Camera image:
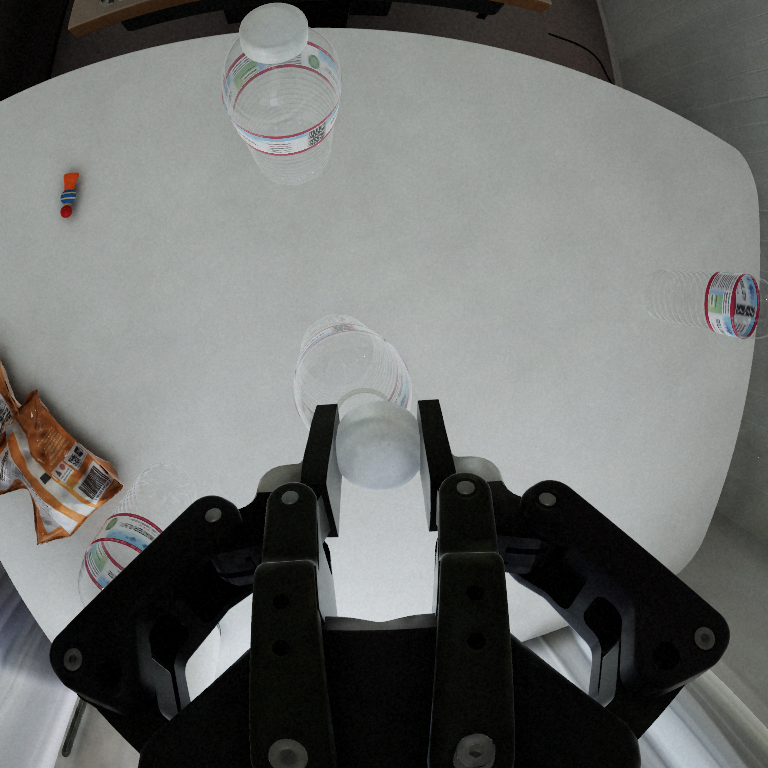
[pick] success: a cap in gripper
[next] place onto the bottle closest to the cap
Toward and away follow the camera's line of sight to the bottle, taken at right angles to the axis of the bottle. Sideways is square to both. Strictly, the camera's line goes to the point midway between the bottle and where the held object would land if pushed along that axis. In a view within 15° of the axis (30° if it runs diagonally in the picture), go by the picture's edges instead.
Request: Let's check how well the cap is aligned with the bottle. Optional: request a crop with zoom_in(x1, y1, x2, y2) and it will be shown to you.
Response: zoom_in(270, 320, 480, 530)
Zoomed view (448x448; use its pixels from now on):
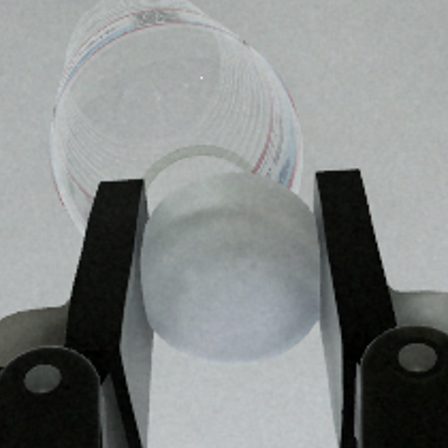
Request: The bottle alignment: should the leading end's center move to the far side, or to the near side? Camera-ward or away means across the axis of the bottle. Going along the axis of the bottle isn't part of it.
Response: Far side
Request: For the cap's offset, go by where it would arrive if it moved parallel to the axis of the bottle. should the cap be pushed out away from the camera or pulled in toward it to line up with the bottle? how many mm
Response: pushed out away from the camera, 7.1 mm
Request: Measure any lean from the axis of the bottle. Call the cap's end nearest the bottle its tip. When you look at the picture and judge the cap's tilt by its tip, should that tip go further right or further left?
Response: The tip should go further left.
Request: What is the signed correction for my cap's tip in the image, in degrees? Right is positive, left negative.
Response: -11.8°
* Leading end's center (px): (232, 254)
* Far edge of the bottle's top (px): (229, 280)
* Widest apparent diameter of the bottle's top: 119 px
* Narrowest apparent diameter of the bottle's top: 108 px
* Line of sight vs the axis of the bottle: 23.3°
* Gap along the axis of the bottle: 28.5 mm
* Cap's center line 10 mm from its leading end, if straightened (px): (244, 281)
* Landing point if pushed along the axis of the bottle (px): (205, 194)
